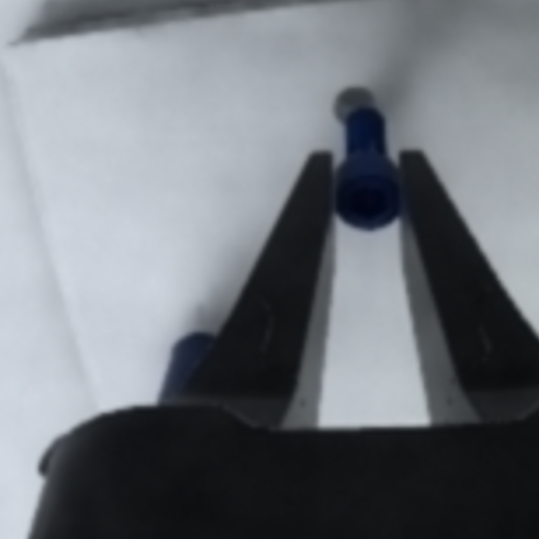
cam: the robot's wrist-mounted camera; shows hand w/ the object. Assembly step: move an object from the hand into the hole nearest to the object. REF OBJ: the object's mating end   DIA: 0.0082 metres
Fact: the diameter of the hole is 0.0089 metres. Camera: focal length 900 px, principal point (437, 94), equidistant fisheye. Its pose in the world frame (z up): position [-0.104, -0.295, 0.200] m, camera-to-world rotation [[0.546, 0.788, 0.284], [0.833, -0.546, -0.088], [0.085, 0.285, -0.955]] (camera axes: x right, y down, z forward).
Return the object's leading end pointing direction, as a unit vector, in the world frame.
[-0.18, 0.11, -0.98]
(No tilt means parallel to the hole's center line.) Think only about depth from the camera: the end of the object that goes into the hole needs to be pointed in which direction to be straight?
Away from the camera
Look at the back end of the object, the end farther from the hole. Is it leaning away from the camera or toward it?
Away
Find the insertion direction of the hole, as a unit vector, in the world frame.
[0.00, 0.00, -1.00]
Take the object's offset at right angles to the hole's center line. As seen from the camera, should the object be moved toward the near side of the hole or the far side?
near
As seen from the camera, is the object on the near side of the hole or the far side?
far
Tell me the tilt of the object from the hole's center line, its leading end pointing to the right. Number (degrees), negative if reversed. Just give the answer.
-0.6
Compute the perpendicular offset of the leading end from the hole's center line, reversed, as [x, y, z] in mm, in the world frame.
[-3.1, 0.0, 0.0]
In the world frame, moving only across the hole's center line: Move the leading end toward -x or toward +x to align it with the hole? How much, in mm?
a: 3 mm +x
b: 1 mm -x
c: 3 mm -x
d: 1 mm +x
c
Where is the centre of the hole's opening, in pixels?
(355, 107)
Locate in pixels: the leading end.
(364, 122)
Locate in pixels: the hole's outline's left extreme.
(334, 108)
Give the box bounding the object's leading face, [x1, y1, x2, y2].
[344, 105, 384, 139]
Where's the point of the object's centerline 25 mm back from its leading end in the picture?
(367, 191)
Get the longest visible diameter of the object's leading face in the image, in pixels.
40 px
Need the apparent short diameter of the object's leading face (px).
34 px
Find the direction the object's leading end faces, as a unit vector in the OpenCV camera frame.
[-0.09, -0.48, 0.87]
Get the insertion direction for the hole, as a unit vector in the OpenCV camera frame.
[-0.09, -0.29, 0.95]
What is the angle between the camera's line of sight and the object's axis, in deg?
30.7°
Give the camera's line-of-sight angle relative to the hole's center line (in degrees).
17.4°
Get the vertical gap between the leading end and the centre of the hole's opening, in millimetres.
2 mm
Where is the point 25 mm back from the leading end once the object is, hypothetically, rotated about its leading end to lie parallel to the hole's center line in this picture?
(365, 166)
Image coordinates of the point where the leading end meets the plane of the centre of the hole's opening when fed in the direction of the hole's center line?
(364, 119)
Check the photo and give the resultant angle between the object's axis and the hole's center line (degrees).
12.4°
